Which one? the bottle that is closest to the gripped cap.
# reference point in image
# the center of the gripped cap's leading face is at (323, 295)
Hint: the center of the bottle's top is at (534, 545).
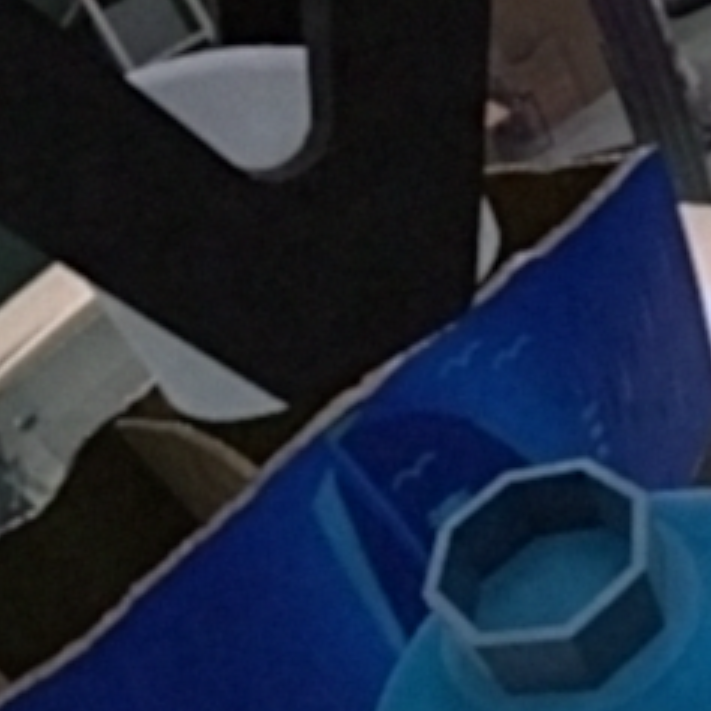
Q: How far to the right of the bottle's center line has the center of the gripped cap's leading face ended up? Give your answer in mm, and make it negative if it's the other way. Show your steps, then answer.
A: Leading end at (323, 295), bottle at (534, 545)
Gap along the axis ≈ 35.1 mm
Pushed straight on, it lands at (476, 555)
Its miss has a component of 55.9 px to the left
Scale that way ≈ 9.16 px/mm
Offset = 55.9 / 9.16 = 6.1 mm
Answer: -6.1

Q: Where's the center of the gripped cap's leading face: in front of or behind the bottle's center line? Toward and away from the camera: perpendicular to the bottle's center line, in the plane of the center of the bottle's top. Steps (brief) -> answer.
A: Leading end at (323, 295), bottle at (534, 545)
Gap along the axis ≈ 35.1 mm
Pushed straight on, it lands at (476, 555)
Its miss has a component of 19.9 px away from the viewer
Scale that way ≈ 6.32 px/mm
Offset = 19.9 / 6.32 = 3.1 mm
Answer: behind
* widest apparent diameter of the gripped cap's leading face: 368 px
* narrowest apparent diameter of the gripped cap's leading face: 149 px
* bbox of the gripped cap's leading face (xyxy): [164, 203, 497, 419]
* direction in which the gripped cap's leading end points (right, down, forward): [0.38, 0.73, 0.56]
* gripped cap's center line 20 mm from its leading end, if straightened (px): (204, 94)
